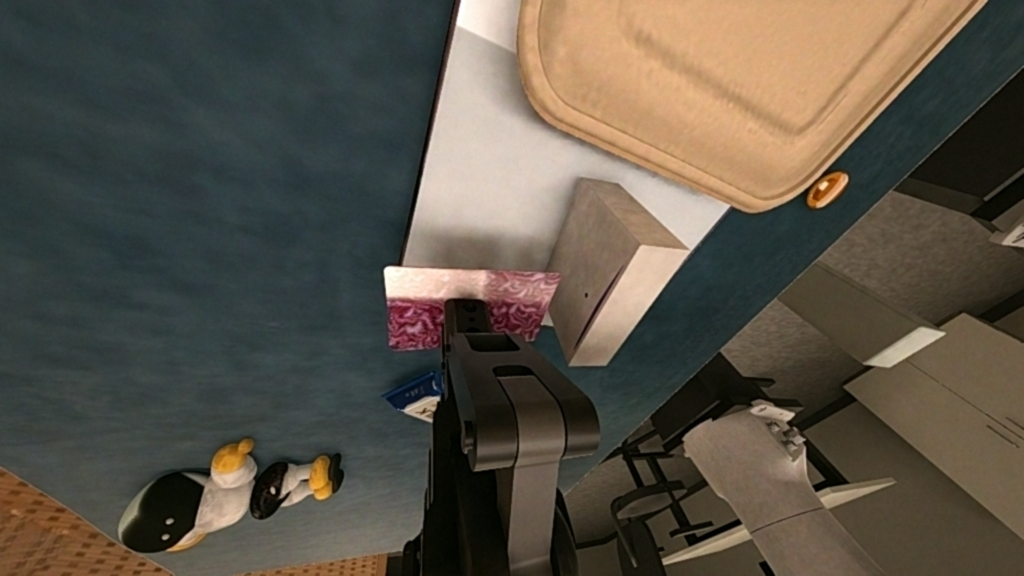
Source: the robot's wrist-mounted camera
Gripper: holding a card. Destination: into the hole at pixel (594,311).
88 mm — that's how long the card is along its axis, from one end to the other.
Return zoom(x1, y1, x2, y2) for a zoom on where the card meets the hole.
zoom(350, 220, 700, 570)
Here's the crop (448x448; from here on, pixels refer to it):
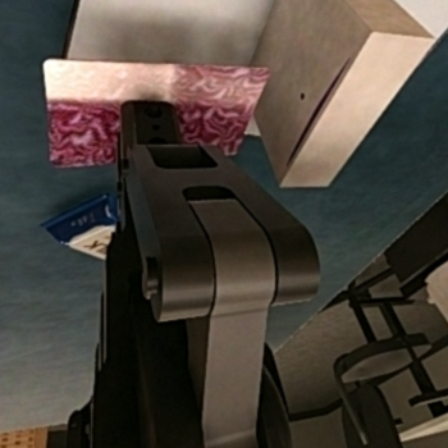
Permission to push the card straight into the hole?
Not yet. Tilt the card's rear end 2° up in the image, pivoting on its leading end. Move the card 19.5 mm towards the camera. Then slide it straight in.
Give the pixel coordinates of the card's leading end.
(252,114)
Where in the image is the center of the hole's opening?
(313,117)
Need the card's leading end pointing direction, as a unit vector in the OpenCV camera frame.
[0.96, 0.02, 0.29]
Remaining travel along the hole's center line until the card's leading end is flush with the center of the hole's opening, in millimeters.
19.8 mm
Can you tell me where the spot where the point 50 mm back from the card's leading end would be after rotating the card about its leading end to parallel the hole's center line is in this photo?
(143,111)
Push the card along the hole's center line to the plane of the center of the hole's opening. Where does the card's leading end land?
(290,116)
